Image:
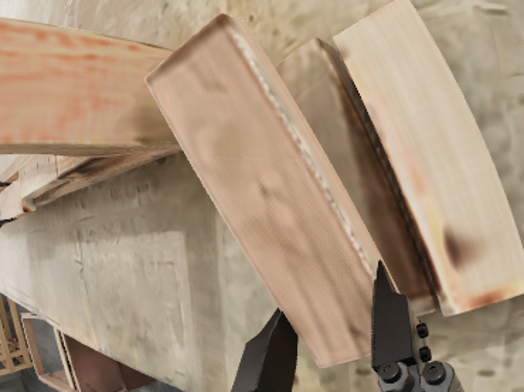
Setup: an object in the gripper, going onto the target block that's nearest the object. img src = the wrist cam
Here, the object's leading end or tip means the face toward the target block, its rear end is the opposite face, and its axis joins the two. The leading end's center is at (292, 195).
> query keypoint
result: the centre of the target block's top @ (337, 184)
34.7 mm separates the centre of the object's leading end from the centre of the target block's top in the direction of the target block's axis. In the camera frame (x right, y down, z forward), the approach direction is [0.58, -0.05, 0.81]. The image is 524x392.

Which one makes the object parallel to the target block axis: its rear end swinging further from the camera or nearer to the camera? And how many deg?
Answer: Further, 13°
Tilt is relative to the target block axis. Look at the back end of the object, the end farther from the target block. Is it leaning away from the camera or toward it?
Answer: Toward it
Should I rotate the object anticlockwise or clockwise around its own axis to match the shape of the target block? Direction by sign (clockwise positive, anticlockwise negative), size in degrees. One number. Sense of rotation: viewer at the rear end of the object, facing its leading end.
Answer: 1
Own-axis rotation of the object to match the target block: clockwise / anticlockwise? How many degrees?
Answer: Clockwise, 1°
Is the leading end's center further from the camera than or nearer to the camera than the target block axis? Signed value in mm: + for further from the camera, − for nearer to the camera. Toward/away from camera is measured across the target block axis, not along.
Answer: 7
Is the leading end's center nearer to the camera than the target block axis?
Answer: No
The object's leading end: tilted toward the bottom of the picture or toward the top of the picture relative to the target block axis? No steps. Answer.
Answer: Up
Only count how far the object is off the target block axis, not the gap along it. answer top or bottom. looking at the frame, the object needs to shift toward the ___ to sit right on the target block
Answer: top
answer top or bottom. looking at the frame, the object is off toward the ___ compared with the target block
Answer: bottom
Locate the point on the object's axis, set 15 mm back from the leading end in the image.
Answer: (281, 206)
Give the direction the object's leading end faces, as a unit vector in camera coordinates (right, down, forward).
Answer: [0.34, -0.26, 0.90]
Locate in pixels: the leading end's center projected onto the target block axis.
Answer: (304, 188)
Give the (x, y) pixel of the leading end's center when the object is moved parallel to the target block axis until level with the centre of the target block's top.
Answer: (326, 190)
